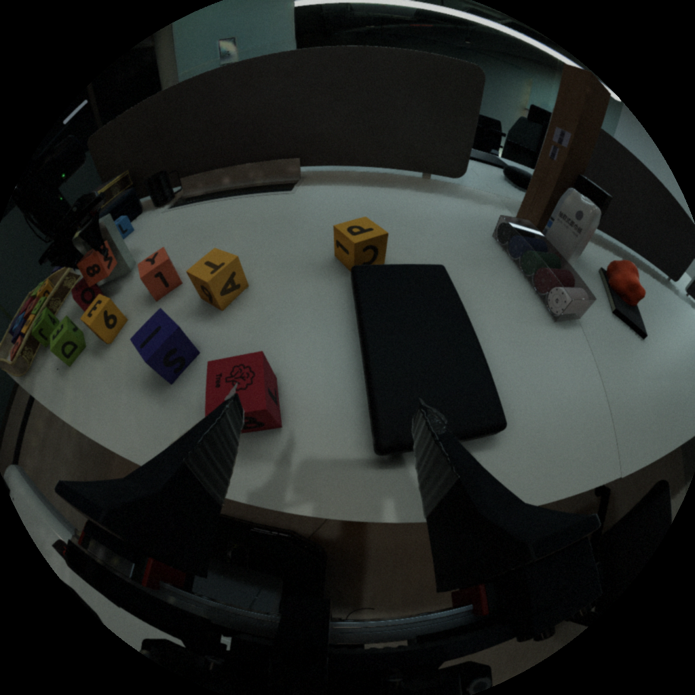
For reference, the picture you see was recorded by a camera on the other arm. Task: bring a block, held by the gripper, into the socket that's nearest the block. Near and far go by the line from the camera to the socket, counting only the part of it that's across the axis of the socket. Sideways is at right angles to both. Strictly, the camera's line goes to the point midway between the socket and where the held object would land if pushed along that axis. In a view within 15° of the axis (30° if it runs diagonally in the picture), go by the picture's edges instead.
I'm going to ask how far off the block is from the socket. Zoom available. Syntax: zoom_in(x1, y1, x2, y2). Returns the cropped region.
zoom_in(50, 210, 150, 310)
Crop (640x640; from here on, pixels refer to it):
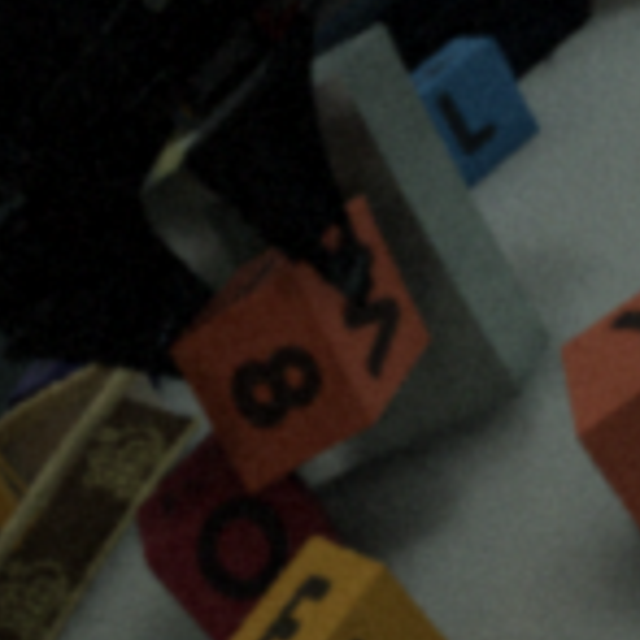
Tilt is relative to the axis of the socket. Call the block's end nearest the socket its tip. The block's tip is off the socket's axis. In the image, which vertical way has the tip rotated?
Down
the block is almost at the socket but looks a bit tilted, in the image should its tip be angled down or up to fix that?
its tip should be angled up.
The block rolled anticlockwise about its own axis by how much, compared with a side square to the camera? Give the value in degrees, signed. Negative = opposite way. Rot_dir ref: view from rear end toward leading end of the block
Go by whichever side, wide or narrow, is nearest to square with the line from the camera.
-19
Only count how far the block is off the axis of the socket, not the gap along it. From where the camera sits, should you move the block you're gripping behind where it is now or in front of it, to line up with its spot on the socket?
Behind
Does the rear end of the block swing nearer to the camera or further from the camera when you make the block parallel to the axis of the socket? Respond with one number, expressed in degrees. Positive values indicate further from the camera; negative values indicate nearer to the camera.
+11
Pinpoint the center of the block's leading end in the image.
[334, 303]
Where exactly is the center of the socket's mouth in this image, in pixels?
[293, 244]
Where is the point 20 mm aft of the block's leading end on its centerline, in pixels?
[308, 334]
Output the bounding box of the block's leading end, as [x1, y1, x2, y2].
[239, 194, 431, 405]
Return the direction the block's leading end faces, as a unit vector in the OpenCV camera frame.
[-0.39, -0.69, 0.61]
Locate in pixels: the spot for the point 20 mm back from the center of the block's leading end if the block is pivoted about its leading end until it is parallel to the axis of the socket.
[306, 346]
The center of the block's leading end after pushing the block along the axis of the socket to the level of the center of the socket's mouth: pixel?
[356, 269]
